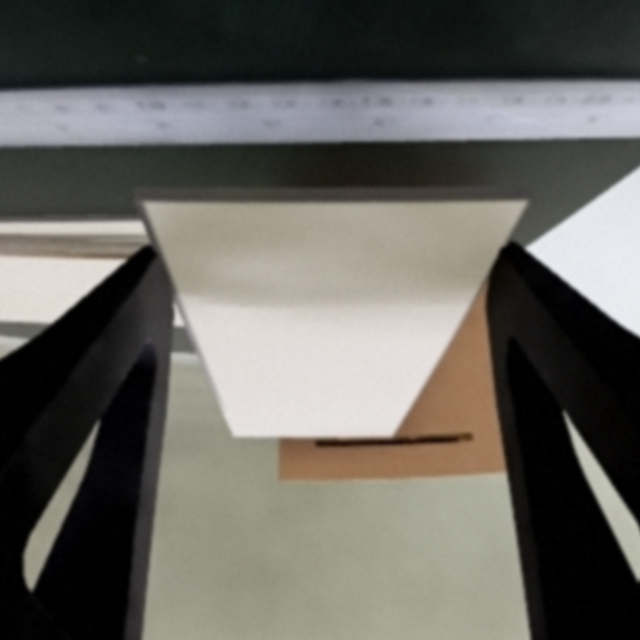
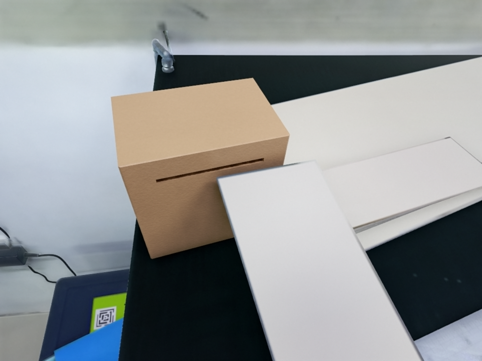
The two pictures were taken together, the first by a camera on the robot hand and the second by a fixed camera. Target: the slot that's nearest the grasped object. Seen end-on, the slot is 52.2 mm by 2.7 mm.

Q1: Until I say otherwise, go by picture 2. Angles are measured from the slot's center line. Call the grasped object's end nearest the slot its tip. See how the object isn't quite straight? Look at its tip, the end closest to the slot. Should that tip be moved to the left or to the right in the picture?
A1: Left

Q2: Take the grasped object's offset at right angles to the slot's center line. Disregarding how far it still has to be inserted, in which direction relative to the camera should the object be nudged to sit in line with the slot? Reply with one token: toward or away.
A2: toward

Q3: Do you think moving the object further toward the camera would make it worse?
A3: No

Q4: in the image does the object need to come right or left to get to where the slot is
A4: left

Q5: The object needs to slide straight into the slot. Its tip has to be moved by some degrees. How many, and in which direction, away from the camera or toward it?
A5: 6.5 degrees, away from the camera.
